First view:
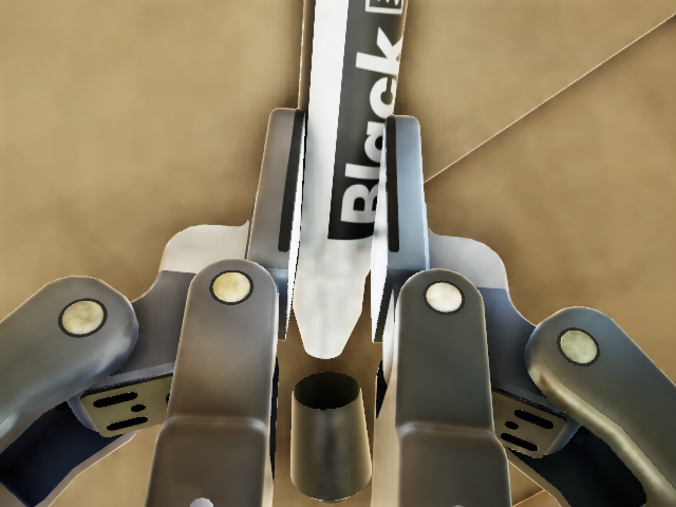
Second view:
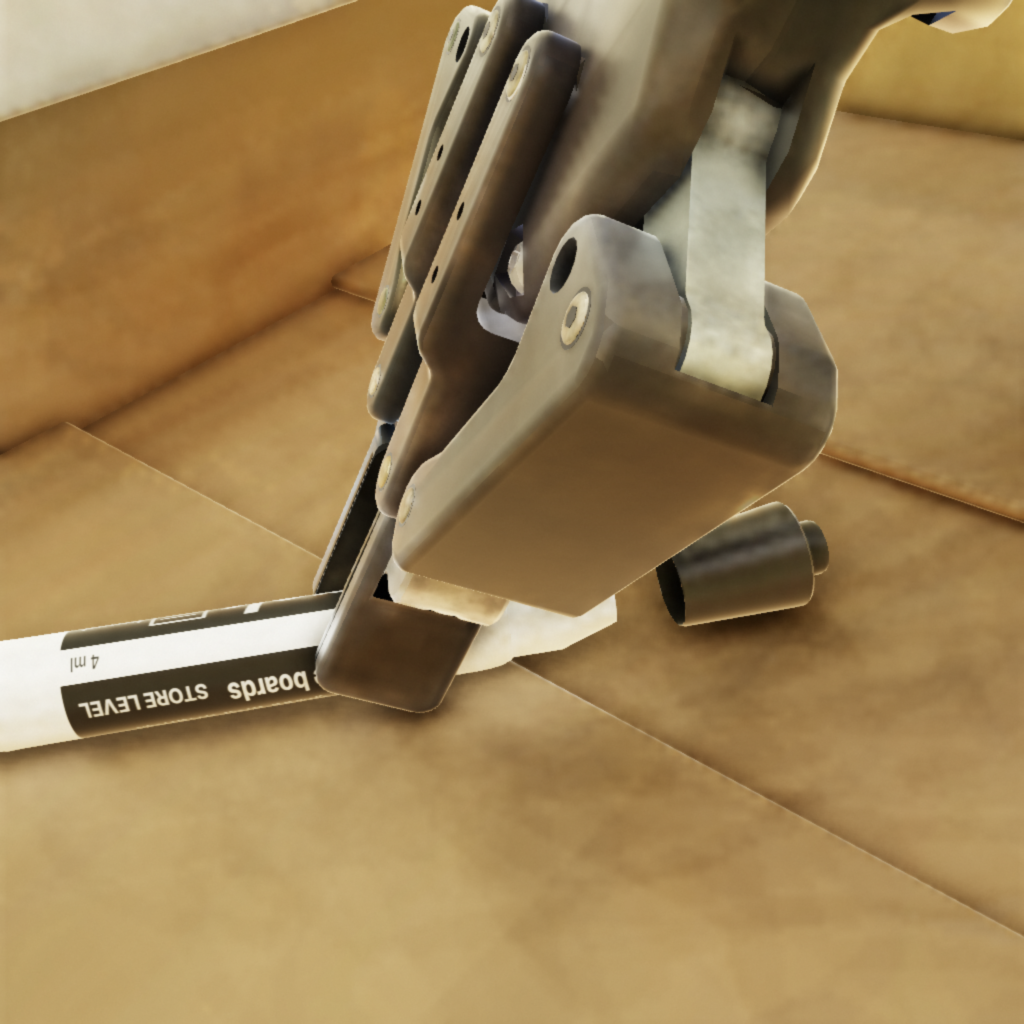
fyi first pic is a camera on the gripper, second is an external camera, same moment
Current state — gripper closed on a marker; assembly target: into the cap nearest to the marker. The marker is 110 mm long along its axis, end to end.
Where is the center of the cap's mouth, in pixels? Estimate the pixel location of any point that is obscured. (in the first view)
(326, 390)
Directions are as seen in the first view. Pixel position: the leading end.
(323, 348)
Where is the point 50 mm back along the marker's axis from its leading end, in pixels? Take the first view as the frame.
(344, 115)
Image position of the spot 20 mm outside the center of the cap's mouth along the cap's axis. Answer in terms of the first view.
(322, 310)
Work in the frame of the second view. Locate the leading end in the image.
(612, 598)
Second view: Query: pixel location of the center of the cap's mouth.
(671, 584)
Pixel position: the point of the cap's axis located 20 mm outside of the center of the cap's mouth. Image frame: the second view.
(562, 612)
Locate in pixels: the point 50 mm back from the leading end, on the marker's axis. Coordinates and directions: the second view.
(325, 644)
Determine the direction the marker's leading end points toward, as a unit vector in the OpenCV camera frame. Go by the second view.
[0.99, -0.15, 0.05]
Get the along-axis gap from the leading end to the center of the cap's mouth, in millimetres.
10.9 mm
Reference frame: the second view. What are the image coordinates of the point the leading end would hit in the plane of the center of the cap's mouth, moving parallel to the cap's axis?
(671, 583)
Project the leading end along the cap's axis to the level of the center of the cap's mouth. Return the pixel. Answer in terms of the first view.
(325, 391)
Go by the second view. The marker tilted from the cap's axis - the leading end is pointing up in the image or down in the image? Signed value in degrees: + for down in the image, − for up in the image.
5.6
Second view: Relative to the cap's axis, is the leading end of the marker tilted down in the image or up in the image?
down
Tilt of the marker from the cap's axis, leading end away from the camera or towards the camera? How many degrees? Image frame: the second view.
towards, 5.1 degrees
